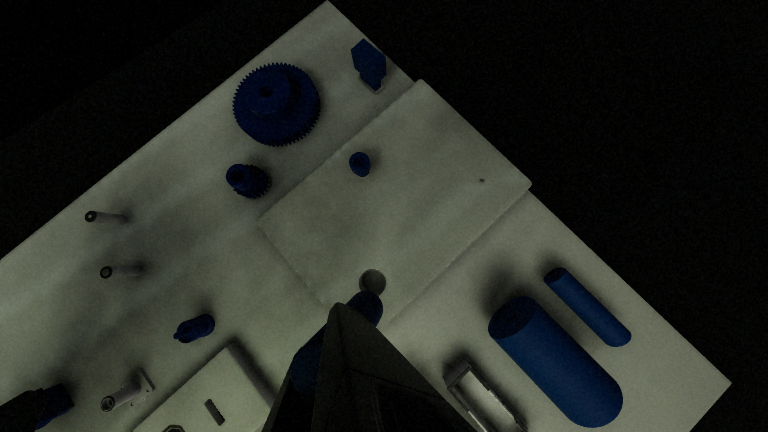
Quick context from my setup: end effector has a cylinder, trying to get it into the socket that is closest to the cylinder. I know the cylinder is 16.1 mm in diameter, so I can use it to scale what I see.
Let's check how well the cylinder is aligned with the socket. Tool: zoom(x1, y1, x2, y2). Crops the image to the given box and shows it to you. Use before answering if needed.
zoom(320, 240, 420, 340)
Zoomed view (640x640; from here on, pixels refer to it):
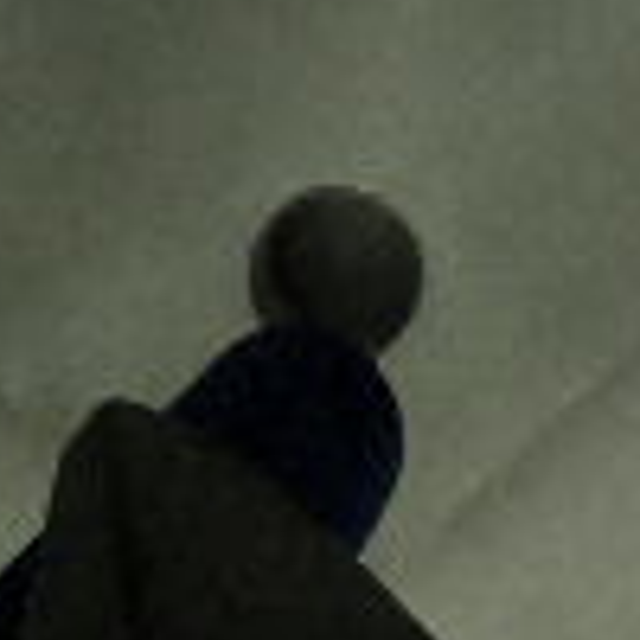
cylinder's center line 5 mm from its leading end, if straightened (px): (290, 449)
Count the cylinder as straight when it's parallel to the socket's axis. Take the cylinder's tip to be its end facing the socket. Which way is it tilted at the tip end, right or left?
right
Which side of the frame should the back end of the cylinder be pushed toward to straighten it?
Right
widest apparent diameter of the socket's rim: 179 px
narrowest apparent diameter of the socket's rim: 172 px
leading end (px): (298, 433)
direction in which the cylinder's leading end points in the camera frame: [0.20, 0.01, 0.98]
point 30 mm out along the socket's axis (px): (301, 325)
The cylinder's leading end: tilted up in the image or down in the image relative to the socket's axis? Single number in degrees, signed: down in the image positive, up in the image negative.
-8
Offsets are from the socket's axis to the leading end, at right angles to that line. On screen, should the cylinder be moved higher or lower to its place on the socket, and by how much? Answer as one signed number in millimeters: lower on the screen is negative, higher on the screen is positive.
+6.9 mm
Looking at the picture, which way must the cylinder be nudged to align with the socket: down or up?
Up
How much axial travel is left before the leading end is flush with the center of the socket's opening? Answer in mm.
Unclear when looking along the axis: about 21 to 38 mm. A look from the side would help.
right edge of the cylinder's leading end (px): (405, 440)
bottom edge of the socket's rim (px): (334, 365)
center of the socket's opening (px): (334, 274)
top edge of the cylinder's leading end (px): (295, 322)
